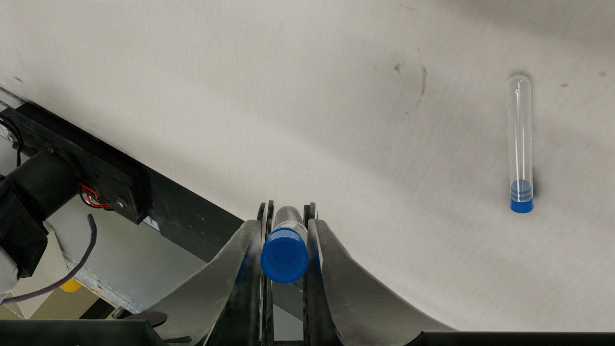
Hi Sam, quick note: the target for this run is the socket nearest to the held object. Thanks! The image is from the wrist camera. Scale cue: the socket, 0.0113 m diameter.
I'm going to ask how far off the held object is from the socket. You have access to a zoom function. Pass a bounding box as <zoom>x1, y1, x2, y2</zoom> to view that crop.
<zoom>240, 190, 340, 290</zoom>
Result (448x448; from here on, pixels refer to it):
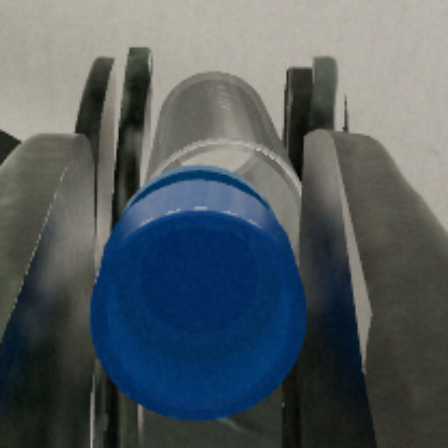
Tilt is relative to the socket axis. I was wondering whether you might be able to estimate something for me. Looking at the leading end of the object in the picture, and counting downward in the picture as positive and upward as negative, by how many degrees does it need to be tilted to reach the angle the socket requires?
+8°
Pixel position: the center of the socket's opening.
[224, 225]
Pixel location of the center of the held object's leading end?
[198, 239]
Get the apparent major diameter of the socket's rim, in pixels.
166
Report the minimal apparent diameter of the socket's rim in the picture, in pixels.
163
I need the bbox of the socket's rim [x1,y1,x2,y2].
[142, 143, 305, 306]
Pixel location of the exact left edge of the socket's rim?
[141, 225]
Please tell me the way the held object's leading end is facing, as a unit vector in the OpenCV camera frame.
[-0.05, -0.13, 0.99]
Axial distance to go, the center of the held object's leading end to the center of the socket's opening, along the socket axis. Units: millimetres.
Unclear when looking along the axis: roughly 0 to 11 mm. A side view would settle it.
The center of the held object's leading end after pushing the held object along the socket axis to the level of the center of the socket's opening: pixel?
[197, 229]
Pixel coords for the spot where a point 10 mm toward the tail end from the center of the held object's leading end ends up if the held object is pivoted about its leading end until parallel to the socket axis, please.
[198, 262]
